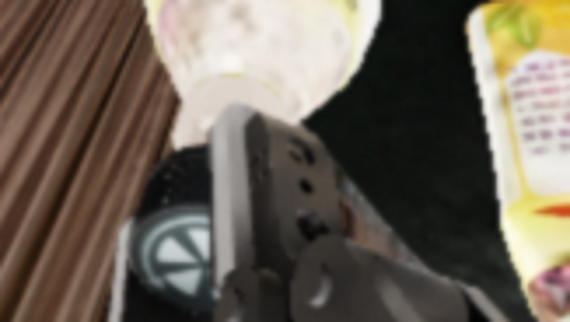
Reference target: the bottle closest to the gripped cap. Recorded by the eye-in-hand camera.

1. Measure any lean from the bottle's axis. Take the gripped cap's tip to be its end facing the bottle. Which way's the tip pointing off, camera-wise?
Away from the camera.

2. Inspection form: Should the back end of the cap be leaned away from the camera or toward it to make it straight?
The back end should be leaned 8° away from the camera.

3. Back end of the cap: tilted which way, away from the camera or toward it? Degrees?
Toward the camera, 8°

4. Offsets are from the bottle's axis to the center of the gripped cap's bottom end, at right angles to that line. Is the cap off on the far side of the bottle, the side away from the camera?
Yes

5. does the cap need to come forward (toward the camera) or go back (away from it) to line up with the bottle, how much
forward, 2.5 mm

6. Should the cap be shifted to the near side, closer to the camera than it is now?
Yes
